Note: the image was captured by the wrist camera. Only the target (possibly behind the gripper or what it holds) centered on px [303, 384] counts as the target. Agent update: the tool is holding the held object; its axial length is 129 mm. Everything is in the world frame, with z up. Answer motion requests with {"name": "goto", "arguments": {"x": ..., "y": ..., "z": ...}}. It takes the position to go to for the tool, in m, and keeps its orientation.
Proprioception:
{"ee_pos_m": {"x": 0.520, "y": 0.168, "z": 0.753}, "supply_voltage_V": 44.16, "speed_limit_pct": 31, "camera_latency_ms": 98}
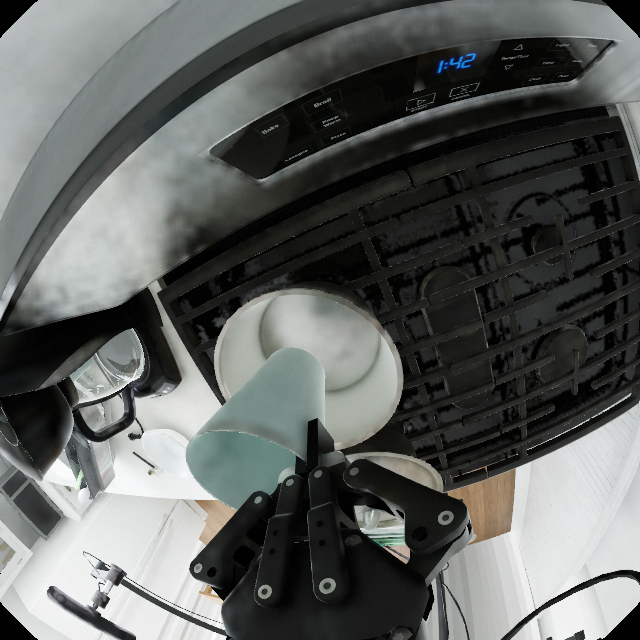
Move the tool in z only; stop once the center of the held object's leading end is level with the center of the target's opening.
{"name": "goto", "arguments": {"x": 0.520, "y": 0.168, "z": 0.750}}
